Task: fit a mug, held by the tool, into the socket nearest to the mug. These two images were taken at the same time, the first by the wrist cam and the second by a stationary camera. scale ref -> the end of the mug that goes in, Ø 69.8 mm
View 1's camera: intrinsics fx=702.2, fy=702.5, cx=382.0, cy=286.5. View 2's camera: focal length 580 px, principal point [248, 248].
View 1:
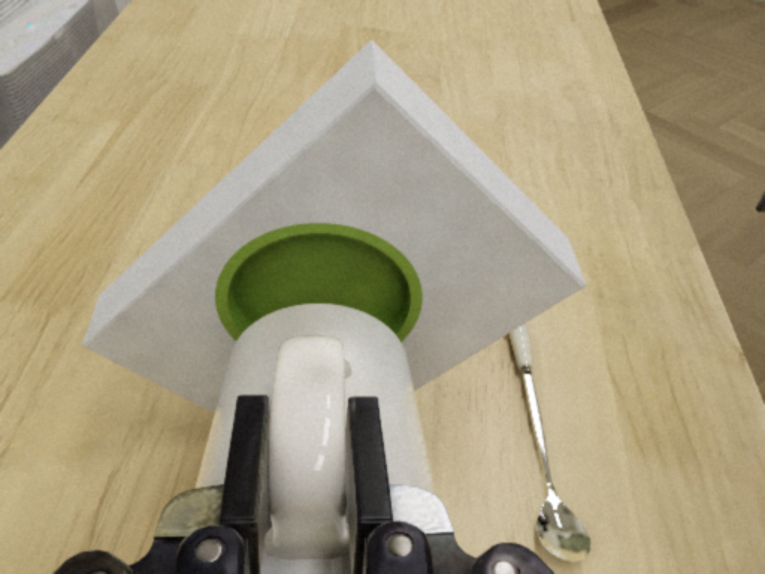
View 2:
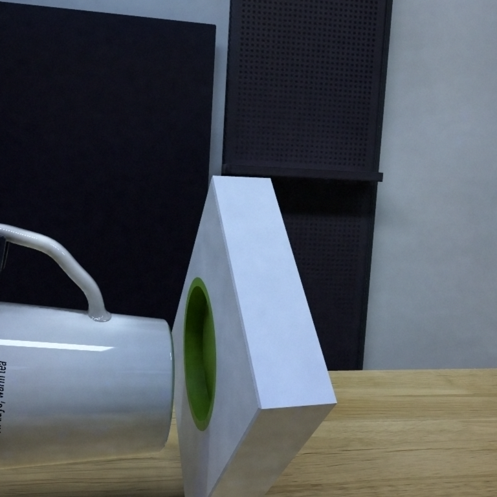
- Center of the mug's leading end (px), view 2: [163, 384]
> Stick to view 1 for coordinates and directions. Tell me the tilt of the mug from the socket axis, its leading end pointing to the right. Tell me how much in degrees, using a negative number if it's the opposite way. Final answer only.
1
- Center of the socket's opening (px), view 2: [197, 352]
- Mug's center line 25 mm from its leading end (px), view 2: [114, 384]
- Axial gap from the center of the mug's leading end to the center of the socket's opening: 18.0 mm
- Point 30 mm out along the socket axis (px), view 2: [141, 355]
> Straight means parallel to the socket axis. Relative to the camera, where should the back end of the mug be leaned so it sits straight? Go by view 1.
Away from the camera
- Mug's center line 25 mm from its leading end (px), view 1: [318, 417]
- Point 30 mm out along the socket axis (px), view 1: [319, 363]
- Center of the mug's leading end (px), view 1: [319, 367]
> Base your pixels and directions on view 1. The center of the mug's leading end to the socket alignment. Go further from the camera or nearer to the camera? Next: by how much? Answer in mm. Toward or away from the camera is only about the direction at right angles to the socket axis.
16.4 mm nearer
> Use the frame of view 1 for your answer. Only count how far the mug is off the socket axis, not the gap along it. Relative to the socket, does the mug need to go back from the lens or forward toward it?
Forward toward the lens, 16.4 mm.
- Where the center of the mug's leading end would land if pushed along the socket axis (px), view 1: [320, 333]
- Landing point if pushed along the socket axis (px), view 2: [196, 382]
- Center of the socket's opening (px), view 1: [319, 304]
